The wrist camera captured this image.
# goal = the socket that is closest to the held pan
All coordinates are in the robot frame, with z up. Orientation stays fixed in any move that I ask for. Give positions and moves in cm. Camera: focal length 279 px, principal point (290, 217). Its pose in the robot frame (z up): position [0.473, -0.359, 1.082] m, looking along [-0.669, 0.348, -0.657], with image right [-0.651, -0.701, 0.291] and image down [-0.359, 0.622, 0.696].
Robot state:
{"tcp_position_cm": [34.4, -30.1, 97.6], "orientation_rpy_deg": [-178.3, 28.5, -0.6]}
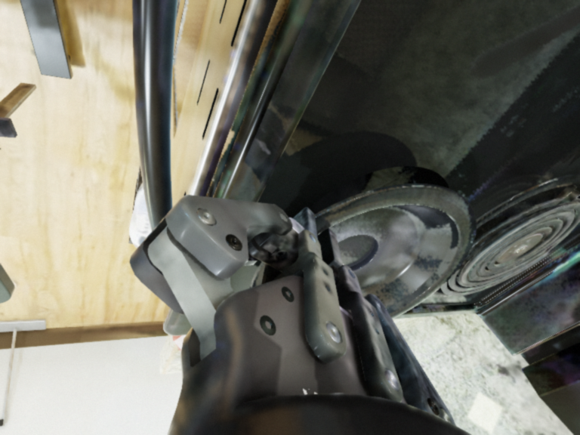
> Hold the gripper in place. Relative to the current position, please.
[0.0, 0.0, 0.0]
